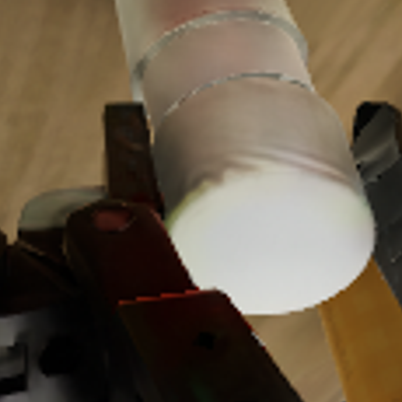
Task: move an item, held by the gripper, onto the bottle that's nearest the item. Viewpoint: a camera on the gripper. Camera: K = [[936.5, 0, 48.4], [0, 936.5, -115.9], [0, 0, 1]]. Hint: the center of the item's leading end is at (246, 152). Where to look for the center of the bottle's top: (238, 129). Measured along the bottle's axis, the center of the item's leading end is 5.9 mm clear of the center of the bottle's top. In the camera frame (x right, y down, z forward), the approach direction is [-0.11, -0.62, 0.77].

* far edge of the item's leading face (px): (266, 217)
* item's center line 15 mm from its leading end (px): (264, 223)
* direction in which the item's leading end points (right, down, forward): [0.01, -0.49, 0.87]
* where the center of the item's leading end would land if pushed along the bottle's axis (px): (237, 123)
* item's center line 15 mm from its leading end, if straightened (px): (273, 233)
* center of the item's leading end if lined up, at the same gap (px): (247, 157)
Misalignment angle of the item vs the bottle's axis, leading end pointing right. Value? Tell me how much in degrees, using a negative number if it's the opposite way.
3
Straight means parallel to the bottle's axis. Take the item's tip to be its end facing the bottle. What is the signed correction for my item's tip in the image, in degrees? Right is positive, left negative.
-3°
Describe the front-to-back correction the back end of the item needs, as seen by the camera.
Leaning away from the camera
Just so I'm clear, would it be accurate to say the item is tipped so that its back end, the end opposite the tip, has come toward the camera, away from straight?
Yes
